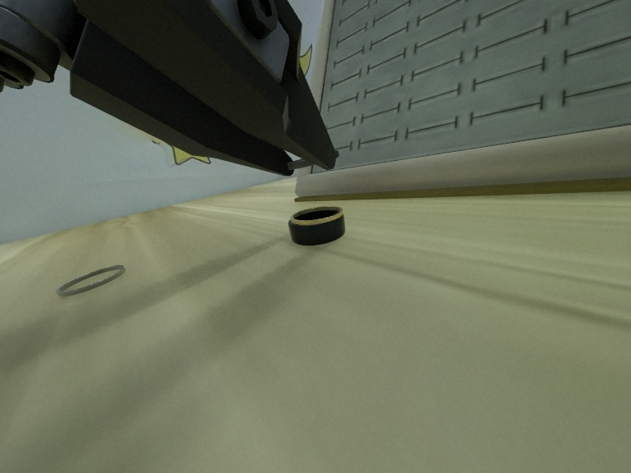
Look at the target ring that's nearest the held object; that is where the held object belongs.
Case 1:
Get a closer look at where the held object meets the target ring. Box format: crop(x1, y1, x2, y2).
crop(260, 150, 370, 260)
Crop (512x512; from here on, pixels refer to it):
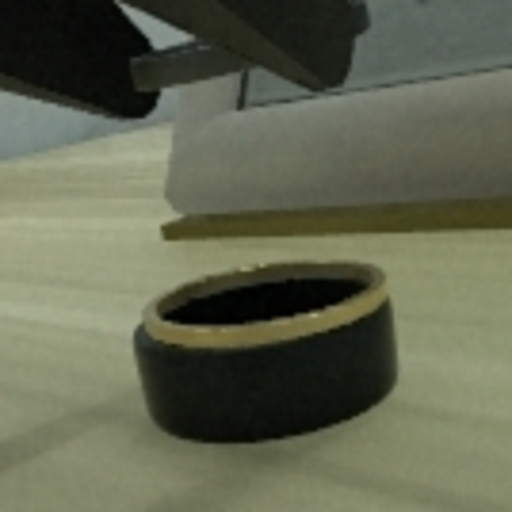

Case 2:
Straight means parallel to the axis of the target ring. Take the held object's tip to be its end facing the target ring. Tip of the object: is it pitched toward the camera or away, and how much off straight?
Away, 3.7°
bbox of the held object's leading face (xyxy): [136, 27, 371, 92]
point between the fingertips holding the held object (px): [248, 65]
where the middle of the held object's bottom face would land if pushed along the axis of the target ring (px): [285, 265]

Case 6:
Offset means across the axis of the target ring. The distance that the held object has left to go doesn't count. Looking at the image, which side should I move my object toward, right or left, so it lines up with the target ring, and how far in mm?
Left, 2 mm

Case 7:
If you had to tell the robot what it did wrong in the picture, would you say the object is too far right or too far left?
I'd say it's too far right.
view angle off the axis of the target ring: 76.1 degrees
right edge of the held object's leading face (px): [370, 28]
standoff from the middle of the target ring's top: 19 mm

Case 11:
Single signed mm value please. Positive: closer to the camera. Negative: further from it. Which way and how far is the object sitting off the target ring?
-7

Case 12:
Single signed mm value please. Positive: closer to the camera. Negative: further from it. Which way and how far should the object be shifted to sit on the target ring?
7
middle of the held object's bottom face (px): [252, 59]

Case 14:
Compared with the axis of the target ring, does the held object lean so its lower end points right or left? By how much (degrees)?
right, 4.4 degrees

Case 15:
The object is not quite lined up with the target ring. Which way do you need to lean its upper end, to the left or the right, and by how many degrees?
To the right, 4.4°
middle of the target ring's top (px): [263, 288]
